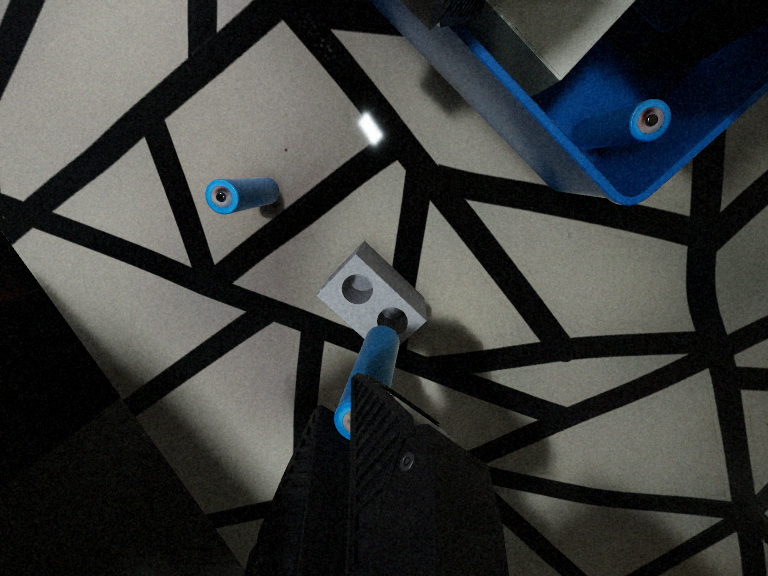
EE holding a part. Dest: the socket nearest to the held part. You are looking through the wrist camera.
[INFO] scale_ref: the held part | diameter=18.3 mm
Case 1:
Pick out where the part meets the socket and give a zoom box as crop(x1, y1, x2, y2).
crop(330, 280, 470, 420)
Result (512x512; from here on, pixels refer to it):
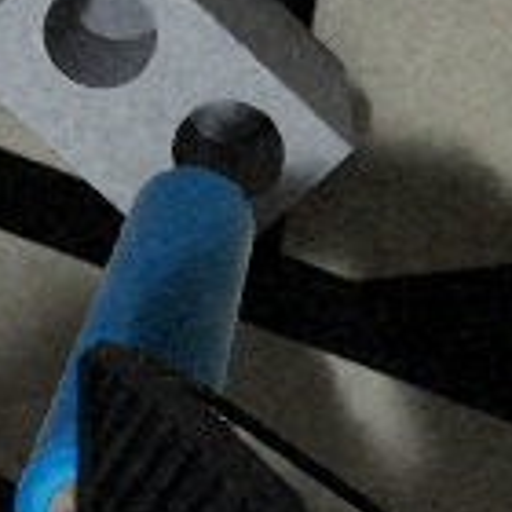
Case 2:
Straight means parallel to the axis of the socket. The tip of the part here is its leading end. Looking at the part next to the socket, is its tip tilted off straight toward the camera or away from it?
Its tip is tilted off toward the camera.
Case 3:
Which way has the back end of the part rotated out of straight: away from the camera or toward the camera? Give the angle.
Away from the camera, 3°
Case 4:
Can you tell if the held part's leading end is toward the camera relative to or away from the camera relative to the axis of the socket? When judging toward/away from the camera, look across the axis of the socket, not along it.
toward
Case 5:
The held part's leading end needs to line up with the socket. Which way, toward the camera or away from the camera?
away
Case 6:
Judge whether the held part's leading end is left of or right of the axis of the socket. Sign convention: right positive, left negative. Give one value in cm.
-0.41
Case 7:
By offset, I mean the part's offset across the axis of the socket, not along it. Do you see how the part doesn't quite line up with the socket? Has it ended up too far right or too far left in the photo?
It's ended up too far left.
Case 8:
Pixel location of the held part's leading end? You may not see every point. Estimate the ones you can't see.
(192, 222)
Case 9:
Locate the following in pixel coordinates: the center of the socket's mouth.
(228, 153)
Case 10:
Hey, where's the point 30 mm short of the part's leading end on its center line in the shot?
(159, 331)
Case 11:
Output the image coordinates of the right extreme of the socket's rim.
(284, 160)
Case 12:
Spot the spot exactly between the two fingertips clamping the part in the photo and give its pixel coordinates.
(116, 478)
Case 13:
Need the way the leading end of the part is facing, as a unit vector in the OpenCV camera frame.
[0.13, -0.33, 0.94]
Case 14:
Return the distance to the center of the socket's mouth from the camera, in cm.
23.9 cm
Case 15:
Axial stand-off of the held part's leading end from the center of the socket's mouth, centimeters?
3.61 cm
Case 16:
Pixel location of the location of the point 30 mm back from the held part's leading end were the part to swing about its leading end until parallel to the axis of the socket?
(175, 324)
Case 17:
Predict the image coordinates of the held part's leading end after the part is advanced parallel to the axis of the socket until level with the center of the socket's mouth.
(206, 131)
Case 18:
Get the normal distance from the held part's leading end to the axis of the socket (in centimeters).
0.53 cm
